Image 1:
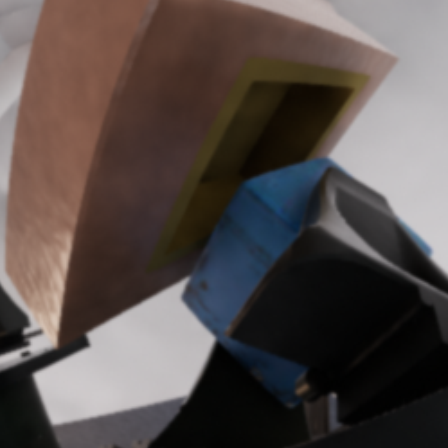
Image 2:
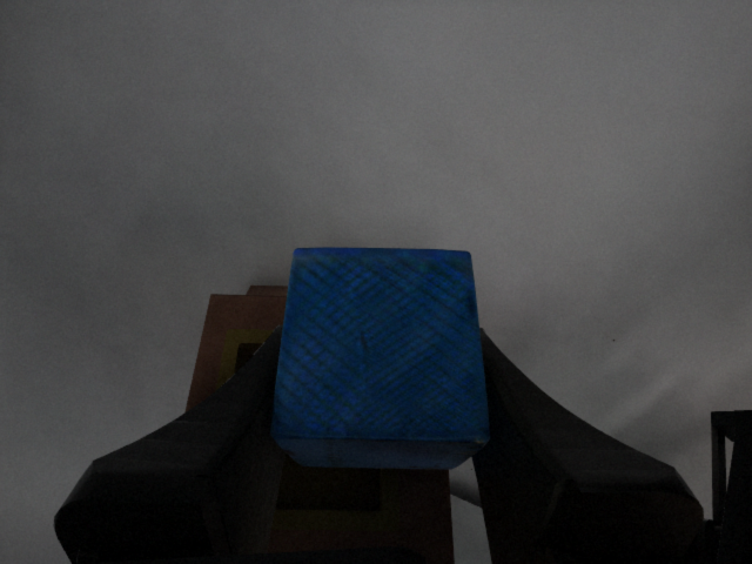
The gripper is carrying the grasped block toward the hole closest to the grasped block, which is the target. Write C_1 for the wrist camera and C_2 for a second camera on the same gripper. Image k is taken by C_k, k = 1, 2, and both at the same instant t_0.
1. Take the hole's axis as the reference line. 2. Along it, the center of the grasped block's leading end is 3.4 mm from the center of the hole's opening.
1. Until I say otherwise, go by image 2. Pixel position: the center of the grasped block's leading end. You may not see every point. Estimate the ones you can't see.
[378, 389]
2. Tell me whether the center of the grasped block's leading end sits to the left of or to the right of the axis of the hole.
right
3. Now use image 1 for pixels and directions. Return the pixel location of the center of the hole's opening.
[266, 162]
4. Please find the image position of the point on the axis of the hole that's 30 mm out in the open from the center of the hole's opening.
[345, 235]
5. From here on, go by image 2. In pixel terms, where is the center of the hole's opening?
[304, 419]
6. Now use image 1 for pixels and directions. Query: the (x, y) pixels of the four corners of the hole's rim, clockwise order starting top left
[253, 80], [356, 88], [273, 207], [164, 255]
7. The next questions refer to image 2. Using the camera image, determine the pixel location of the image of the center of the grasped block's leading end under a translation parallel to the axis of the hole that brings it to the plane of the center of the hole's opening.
[378, 392]
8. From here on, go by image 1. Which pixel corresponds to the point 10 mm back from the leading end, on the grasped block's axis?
[276, 243]
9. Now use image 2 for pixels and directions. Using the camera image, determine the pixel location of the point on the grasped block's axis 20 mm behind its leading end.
[379, 370]
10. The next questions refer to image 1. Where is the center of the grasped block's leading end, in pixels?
[254, 222]
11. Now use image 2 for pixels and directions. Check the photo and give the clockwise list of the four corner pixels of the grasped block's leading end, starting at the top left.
[313, 320], [445, 323], [455, 470], [299, 467]
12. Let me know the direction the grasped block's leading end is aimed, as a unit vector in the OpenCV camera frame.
[-0.01, 0.49, 0.87]
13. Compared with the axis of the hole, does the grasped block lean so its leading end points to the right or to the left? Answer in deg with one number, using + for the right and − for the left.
+1.3
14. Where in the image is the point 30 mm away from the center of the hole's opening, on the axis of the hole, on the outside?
[292, 396]
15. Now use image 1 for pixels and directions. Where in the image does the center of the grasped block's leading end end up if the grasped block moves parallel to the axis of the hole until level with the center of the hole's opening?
[248, 215]
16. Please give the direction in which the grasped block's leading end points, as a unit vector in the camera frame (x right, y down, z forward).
[-0.72, -0.68, 0.14]
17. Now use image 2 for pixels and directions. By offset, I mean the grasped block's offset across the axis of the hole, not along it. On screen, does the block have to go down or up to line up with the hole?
Down
